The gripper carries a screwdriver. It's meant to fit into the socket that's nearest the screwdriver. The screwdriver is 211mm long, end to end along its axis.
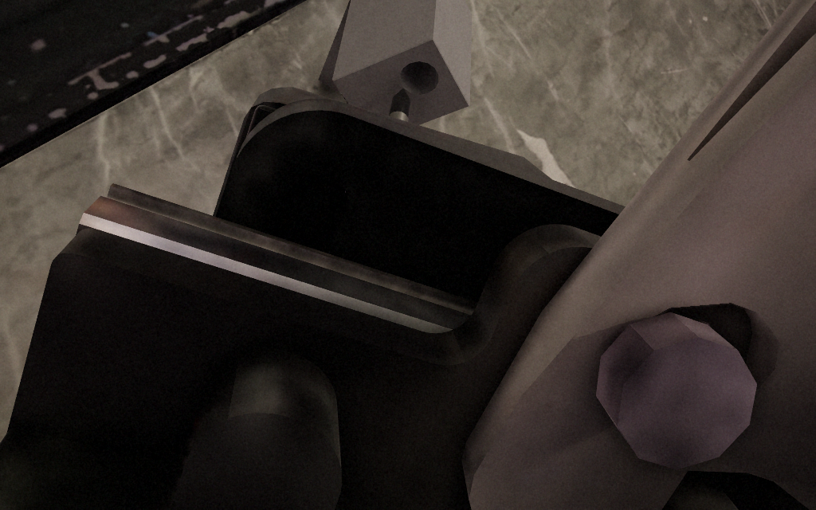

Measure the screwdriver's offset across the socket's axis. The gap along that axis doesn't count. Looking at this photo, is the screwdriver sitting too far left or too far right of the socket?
It's sitting too far left.

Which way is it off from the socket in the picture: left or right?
Left

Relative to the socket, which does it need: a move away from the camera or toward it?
toward

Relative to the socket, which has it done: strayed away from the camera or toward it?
away

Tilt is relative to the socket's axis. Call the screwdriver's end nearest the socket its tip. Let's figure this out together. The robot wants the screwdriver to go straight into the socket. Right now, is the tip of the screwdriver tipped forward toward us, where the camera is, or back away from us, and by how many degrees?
Forward toward us, 4.0 degrees.

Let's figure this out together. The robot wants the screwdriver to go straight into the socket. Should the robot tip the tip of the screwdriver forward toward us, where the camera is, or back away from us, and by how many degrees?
Back away from us, 4.0 degrees.
